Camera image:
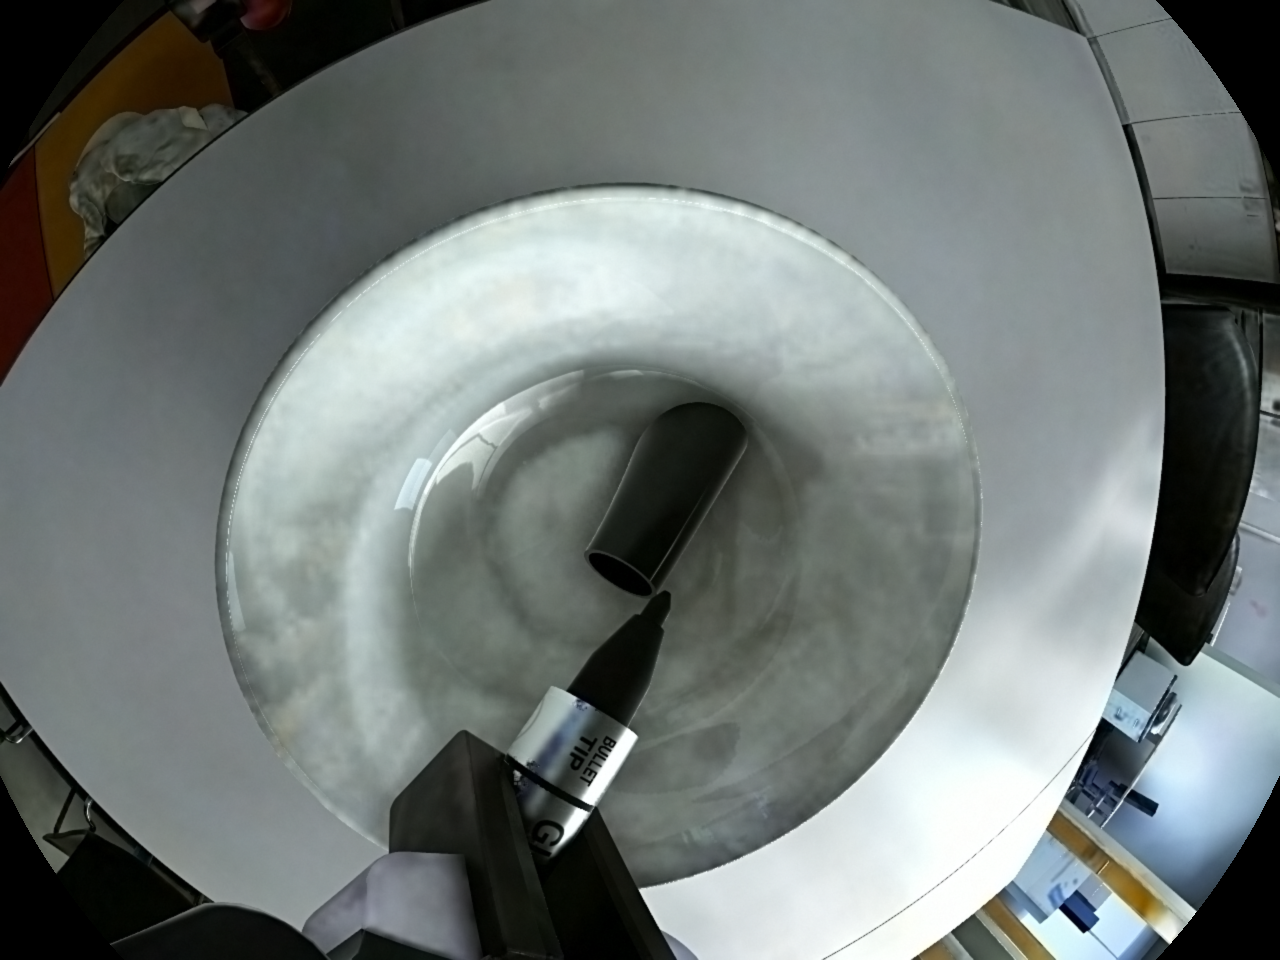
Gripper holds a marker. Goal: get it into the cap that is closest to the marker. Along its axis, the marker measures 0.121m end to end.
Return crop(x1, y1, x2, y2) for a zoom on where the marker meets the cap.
crop(570, 390, 900, 720)
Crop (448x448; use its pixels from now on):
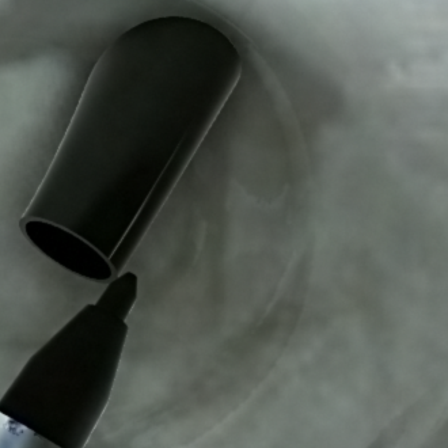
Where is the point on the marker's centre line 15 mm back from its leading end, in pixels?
[72, 375]
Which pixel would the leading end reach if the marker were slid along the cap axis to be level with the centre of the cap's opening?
[136, 268]
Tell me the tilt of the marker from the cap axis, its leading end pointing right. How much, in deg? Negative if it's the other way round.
+1
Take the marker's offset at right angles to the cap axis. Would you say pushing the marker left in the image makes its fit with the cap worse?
No
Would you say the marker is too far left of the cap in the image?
No
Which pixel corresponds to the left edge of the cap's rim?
[25, 225]
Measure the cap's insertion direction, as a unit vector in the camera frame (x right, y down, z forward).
[0.48, -0.73, 0.49]
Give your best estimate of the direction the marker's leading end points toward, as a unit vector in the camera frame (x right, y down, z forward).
[0.49, -0.70, 0.53]
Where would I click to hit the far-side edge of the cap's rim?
[61, 264]
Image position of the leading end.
[133, 273]
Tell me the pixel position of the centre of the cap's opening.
[67, 251]
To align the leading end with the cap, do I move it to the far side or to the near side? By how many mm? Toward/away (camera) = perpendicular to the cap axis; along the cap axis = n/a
7.9 mm to the far side
